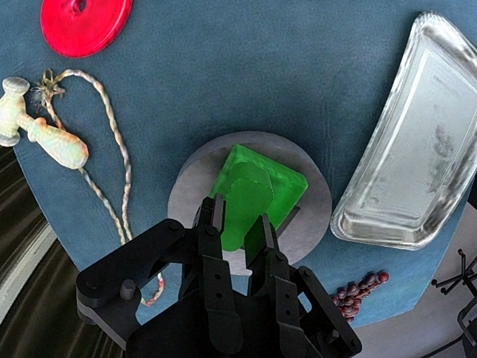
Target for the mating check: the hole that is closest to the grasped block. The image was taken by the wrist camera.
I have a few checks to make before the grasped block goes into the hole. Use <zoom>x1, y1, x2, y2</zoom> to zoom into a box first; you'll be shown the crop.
<zoom>130, 30, 420, 320</zoom>
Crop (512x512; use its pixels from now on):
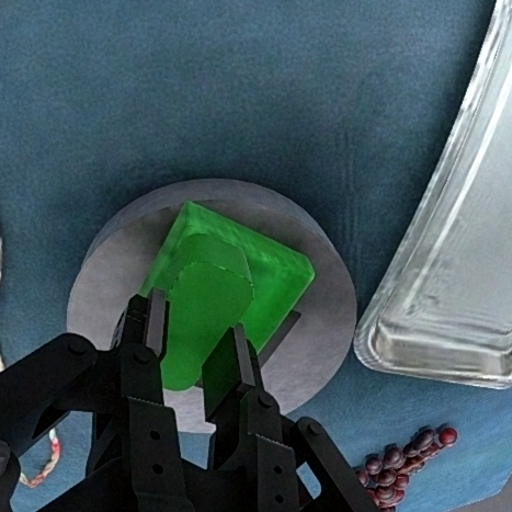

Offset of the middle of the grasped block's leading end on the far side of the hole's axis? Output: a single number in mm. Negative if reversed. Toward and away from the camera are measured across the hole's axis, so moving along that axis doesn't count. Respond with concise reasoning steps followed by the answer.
Leading end at (216, 284), hole at (214, 340)
Gap along the axis ≈ 1.9 mm
Pushed straight in, it lands at (215, 282)
Its miss has a component of 57.5 px nearer to the camera
Scale that way ≈ 1.63 px/mm
Offset = 57.5 / 1.63 = 35.3 mm
Answer: -35.3

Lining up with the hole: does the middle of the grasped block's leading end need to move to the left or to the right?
left

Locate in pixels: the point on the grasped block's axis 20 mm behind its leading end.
(218, 308)

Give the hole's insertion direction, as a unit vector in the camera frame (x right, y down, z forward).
[-0.02, -0.48, 0.88]

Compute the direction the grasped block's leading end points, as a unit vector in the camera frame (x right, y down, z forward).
[-0.01, -0.48, 0.88]

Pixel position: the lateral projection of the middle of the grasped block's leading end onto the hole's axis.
(214, 343)

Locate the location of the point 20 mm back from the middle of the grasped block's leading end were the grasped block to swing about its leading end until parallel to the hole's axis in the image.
(218, 308)
